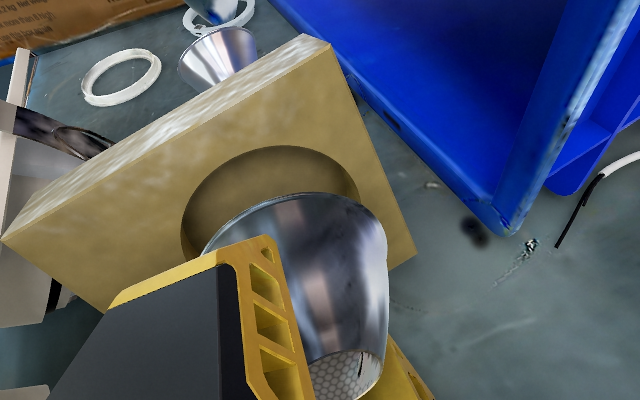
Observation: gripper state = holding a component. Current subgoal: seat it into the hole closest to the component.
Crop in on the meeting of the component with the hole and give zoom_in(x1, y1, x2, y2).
zoom_in(90, 10, 480, 400)
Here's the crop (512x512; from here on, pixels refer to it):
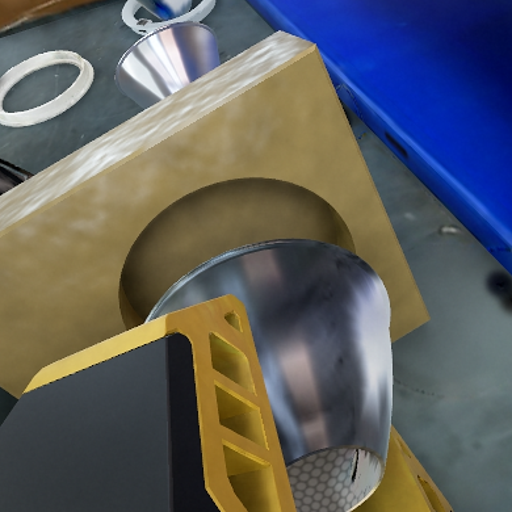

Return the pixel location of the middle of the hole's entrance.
(246, 290)

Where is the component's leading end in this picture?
(271, 347)

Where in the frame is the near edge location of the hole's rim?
(205, 186)

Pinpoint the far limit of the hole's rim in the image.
(277, 369)

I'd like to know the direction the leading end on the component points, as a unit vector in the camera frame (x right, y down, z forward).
[-0.29, -0.54, 0.79]

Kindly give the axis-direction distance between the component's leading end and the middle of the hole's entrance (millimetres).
19.5 mm

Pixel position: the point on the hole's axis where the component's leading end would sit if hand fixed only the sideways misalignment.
(261, 328)

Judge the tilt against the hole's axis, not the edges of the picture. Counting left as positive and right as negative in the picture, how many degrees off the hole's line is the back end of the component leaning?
2°

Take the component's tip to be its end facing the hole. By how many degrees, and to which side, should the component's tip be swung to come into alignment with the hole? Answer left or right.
2 degrees, left

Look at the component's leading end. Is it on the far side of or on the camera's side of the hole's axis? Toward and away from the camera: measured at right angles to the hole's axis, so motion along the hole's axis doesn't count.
far side

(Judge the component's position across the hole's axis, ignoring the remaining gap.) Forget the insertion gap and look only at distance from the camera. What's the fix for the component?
Move it toward the camera.

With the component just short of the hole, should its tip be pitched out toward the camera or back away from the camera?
Back away from the camera

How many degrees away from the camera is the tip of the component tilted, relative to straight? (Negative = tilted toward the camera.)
-3°
